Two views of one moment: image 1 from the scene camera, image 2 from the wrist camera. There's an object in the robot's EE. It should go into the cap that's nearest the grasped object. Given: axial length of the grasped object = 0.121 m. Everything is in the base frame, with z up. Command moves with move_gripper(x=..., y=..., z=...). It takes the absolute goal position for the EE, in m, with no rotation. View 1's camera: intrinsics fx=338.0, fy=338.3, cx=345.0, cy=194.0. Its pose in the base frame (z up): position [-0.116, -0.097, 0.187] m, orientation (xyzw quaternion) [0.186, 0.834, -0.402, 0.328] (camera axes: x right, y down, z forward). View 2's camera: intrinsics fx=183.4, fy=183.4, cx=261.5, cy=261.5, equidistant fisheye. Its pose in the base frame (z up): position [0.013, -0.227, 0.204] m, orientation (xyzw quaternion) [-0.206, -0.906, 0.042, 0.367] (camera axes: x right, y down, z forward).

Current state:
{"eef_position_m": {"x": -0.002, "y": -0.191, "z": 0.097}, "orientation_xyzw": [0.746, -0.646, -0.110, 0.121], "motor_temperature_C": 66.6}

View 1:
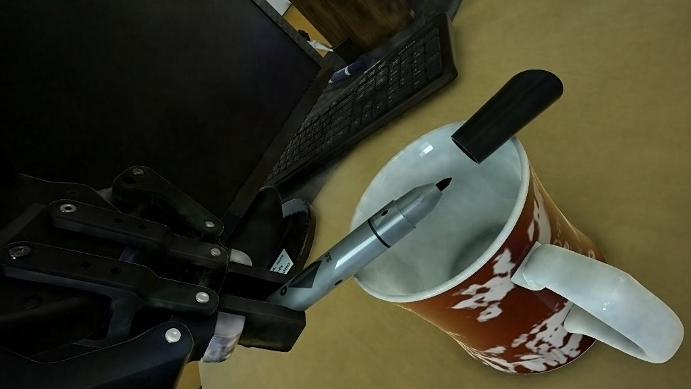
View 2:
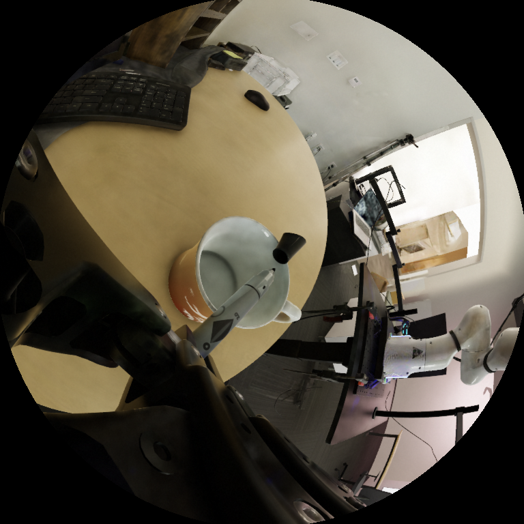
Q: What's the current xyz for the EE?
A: {"x": -0.002, "y": -0.191, "z": 0.097}

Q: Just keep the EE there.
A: move_gripper(x=-0.002, y=-0.191, z=0.097)
